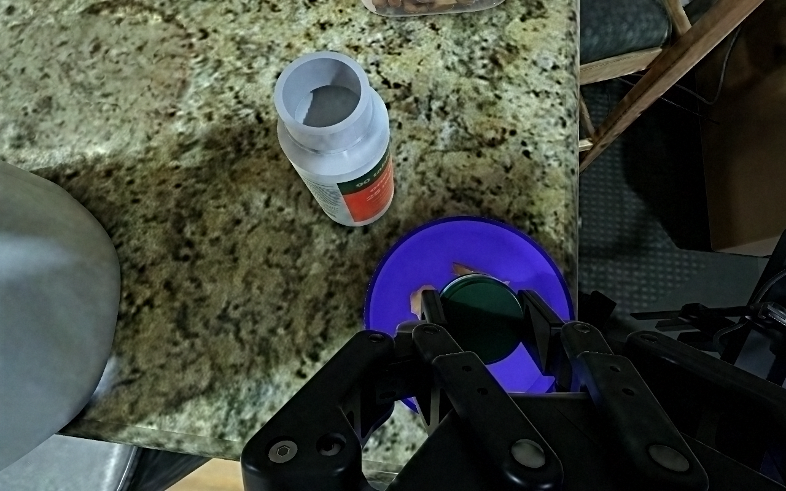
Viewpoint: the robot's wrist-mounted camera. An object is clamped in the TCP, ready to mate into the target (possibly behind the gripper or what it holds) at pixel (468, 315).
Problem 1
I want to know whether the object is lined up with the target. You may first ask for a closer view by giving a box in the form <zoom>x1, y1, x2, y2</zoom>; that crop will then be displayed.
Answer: <zoom>250, 120, 610, 480</zoom>
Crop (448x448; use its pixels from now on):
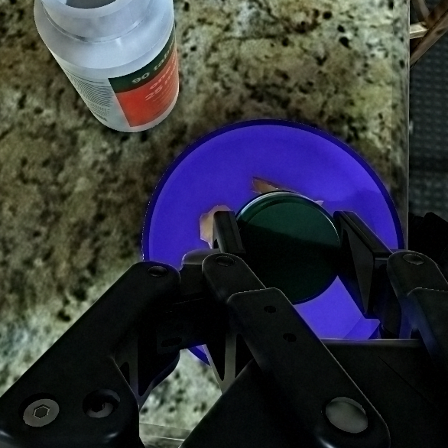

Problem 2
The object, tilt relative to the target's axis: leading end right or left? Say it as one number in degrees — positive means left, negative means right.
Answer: 1

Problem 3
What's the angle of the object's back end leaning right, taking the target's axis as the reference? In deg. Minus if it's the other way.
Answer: 1

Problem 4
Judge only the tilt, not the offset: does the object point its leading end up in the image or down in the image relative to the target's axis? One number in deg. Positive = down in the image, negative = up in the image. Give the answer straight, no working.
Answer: -17

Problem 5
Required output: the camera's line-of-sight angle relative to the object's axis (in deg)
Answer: 19°

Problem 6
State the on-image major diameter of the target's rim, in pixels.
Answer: 259 px

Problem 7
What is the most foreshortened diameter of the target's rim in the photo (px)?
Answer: 245 px

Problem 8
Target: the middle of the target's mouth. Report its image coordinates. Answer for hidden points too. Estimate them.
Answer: [272, 243]

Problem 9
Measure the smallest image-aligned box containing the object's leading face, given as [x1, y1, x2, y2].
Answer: [227, 190, 332, 292]

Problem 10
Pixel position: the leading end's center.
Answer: [279, 241]

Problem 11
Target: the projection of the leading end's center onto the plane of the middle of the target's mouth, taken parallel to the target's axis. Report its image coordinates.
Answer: [268, 244]

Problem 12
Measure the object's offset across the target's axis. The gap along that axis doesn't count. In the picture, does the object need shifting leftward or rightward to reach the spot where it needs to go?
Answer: It needs shifting rightward.

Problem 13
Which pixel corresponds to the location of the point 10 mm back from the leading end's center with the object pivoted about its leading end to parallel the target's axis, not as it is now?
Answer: [285, 240]
